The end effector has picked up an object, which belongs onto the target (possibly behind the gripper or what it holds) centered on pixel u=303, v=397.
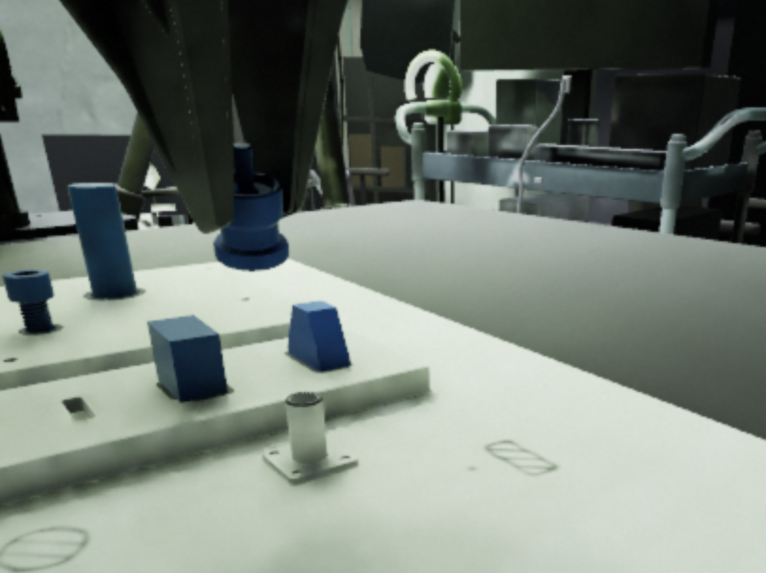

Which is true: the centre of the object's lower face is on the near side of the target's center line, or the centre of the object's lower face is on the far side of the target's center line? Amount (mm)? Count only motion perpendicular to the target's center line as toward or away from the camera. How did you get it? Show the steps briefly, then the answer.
Leading end at (252, 256), target at (303, 397)
Gap along the axis ≈ 32.6 mm
Pushed straight on, it lands at (270, 402)
Its miss has a component of 1.9 px to the near side
Scale that way ≈ 1.6 px/mm
Offset = 1.9 / 1.6 = 1.2 mm
Final answer: 1.2 mm to the near side
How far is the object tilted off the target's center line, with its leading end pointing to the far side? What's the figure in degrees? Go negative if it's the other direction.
15
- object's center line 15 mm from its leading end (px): (245, 183)
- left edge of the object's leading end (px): (215, 256)
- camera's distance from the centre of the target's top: 17.0 cm
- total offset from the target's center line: 7.5 mm
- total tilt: 15°
